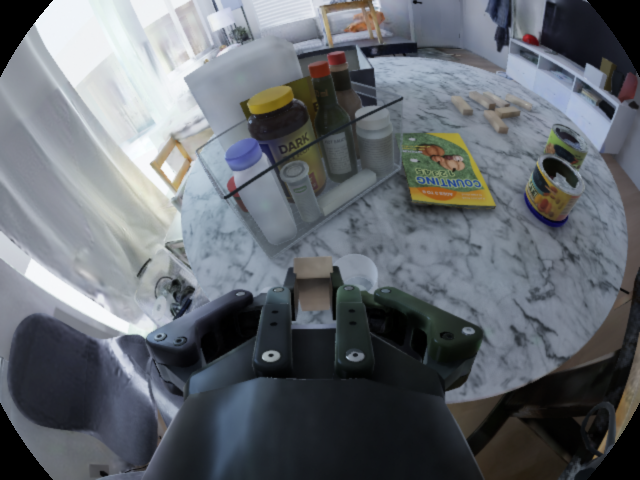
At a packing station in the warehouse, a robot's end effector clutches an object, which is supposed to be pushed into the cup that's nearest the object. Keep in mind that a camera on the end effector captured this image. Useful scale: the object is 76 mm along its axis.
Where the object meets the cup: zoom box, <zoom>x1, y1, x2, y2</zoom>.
<zoom>220, 170, 440, 390</zoom>
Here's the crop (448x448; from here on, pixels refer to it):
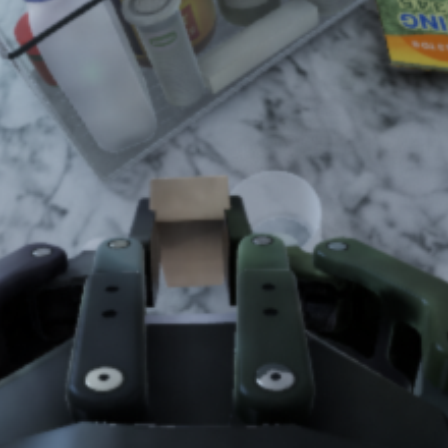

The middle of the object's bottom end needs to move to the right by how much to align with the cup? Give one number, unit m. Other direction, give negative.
0.0428

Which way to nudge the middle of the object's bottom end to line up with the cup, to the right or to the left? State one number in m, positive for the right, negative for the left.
0.0428

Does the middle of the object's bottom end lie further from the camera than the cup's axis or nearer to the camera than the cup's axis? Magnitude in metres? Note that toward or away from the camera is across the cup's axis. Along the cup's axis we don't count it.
0.0152 m nearer

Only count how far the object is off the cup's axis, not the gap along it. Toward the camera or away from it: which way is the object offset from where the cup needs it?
Toward

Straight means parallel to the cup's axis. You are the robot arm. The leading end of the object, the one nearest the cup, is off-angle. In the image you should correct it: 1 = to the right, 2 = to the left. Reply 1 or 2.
1

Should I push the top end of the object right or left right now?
Left

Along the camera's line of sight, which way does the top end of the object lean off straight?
Toward the camera

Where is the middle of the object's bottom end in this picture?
(194, 270)

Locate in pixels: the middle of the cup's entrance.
(271, 213)

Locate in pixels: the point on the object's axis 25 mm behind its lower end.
(192, 252)

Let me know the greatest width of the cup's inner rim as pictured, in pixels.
94

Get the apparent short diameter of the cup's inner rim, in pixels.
84

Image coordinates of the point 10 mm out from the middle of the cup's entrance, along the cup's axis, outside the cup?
(269, 203)

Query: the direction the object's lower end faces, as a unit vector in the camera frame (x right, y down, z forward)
[0.00, 0.52, 0.85]

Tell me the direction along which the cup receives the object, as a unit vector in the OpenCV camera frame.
[0.21, 0.56, 0.80]

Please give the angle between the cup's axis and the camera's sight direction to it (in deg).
27

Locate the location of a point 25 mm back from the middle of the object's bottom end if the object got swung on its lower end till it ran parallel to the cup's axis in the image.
(179, 249)

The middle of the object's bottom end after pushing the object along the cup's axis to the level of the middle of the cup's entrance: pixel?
(197, 275)
